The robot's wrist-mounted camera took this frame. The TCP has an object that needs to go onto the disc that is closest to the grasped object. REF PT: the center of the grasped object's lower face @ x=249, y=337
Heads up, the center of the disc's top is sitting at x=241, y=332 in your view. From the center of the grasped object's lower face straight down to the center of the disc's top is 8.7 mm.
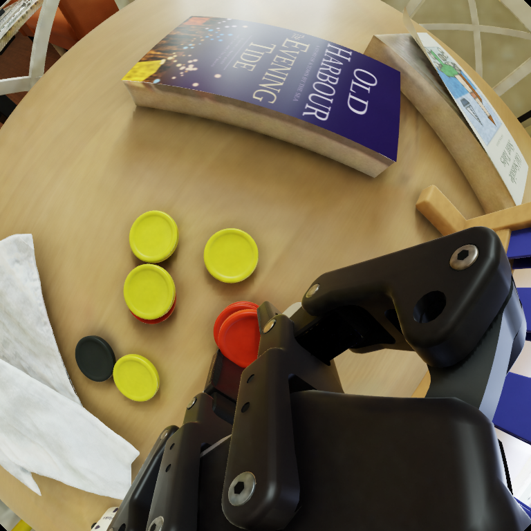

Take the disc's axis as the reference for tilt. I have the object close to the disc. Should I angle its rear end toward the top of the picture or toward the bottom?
Top
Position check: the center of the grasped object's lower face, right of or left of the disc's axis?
right
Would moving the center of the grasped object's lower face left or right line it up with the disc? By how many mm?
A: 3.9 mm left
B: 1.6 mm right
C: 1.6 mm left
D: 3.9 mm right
A
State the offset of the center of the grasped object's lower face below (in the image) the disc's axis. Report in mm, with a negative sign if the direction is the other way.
0.8
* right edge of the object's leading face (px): x=280, y=337
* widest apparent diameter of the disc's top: 57 px
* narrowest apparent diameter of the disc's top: 55 px
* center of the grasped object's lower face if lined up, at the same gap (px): x=241, y=336
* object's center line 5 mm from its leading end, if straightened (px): x=249, y=339
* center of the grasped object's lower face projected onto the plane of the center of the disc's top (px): x=249, y=334
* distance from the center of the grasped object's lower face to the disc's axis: 4.0 mm
